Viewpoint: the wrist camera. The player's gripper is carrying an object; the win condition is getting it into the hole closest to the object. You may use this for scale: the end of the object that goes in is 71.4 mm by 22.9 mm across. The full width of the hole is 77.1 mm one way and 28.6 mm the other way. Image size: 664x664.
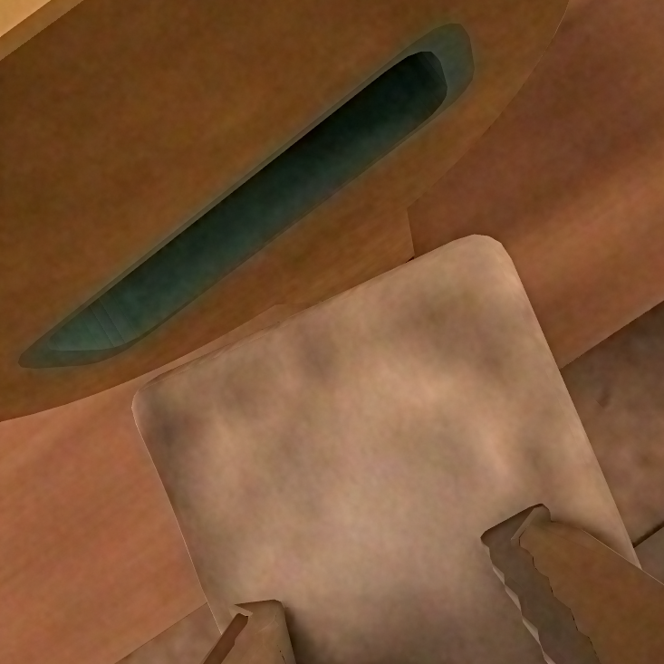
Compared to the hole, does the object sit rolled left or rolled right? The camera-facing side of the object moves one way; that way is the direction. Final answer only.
left
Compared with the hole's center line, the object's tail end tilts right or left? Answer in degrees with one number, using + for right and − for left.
-11
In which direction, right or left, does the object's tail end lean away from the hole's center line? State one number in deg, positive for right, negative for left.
-11
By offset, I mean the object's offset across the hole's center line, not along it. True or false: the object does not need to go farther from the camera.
True
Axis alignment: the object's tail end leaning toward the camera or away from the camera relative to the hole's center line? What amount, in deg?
4° away
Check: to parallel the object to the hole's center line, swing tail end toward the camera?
yes
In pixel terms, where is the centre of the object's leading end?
(307, 310)
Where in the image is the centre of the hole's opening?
(251, 219)
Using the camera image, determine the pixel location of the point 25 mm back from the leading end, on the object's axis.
(362, 441)
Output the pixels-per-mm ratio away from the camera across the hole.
2.1
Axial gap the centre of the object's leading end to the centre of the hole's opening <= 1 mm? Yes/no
no
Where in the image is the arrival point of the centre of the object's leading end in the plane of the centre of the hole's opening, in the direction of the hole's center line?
(260, 238)
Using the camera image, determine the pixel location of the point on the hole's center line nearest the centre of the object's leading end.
(303, 298)
